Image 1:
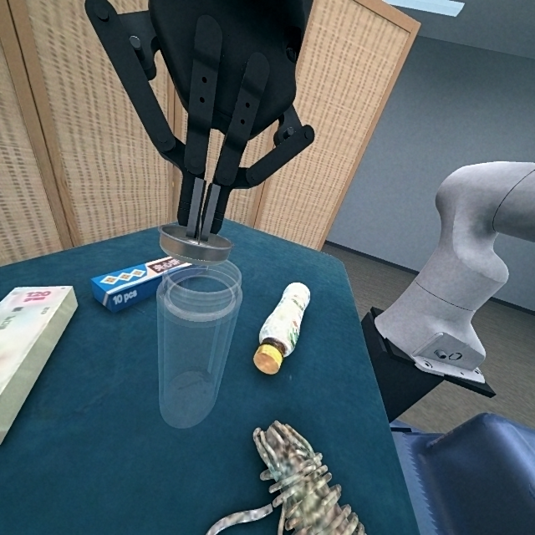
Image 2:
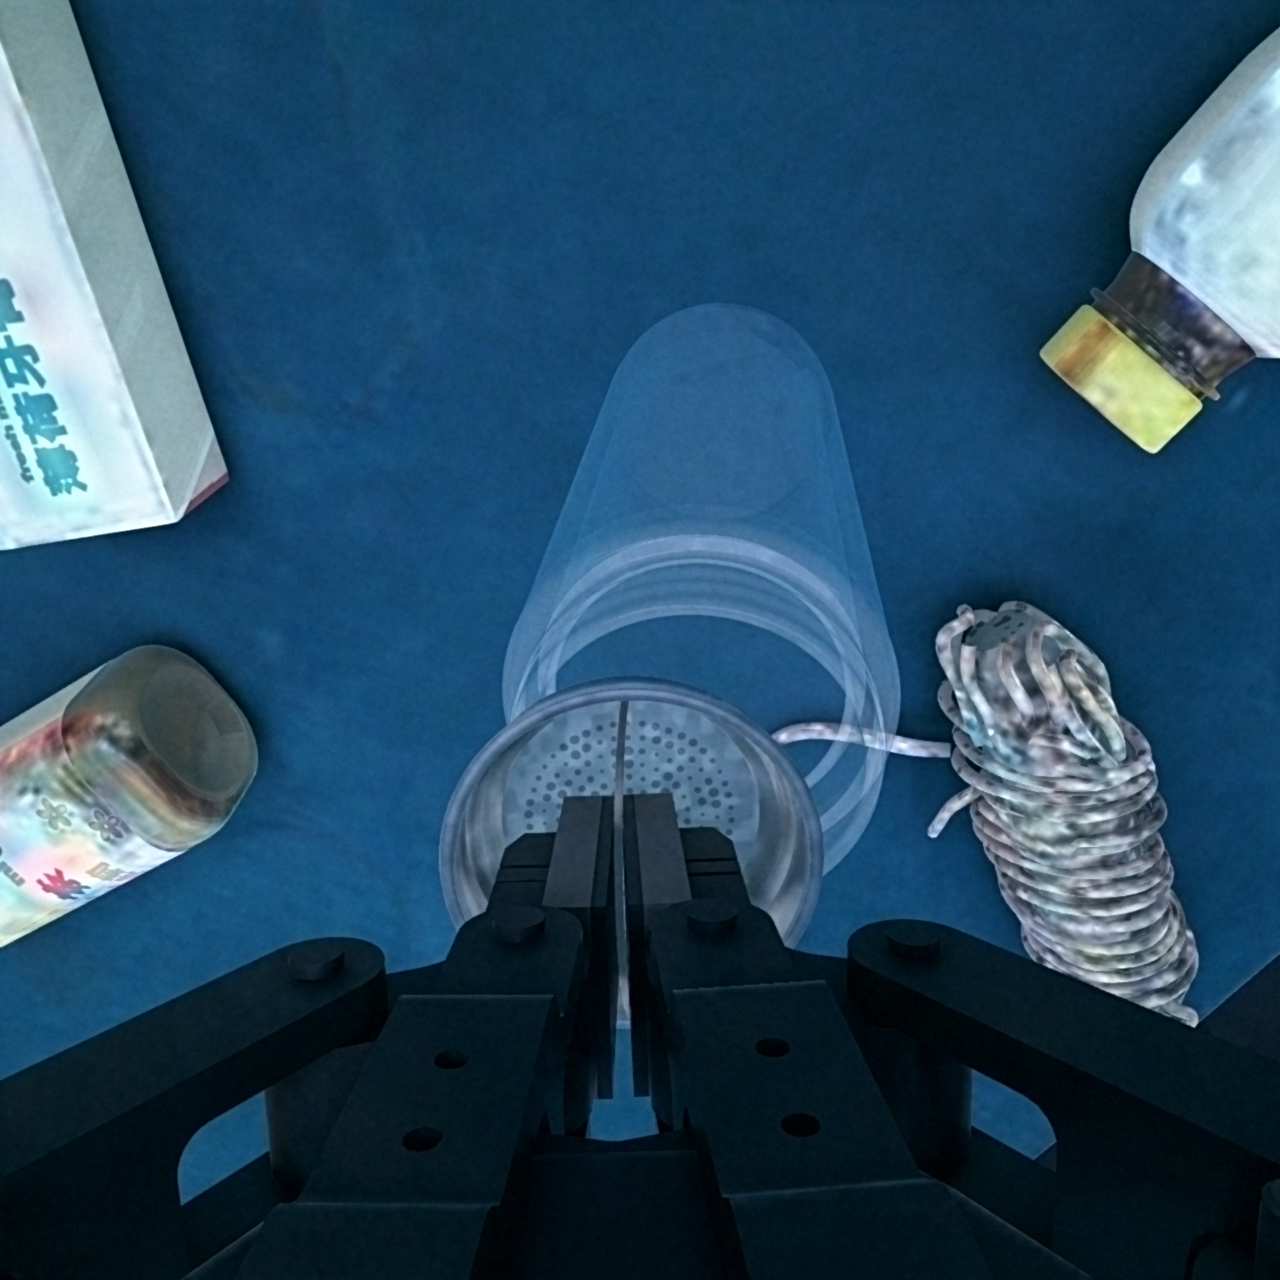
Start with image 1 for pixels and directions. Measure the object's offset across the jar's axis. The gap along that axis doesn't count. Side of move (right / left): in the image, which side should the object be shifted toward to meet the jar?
Right
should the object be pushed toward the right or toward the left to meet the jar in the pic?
toward the right
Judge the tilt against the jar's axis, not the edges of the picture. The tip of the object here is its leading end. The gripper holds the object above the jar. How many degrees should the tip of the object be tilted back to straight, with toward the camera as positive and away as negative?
-10°
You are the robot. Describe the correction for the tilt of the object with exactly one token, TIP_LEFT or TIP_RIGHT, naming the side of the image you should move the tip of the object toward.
TIP_RIGHT
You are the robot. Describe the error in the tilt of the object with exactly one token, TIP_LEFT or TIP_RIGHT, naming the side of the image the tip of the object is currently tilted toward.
TIP_LEFT
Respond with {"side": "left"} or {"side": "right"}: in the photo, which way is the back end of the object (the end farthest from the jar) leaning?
{"side": "right"}
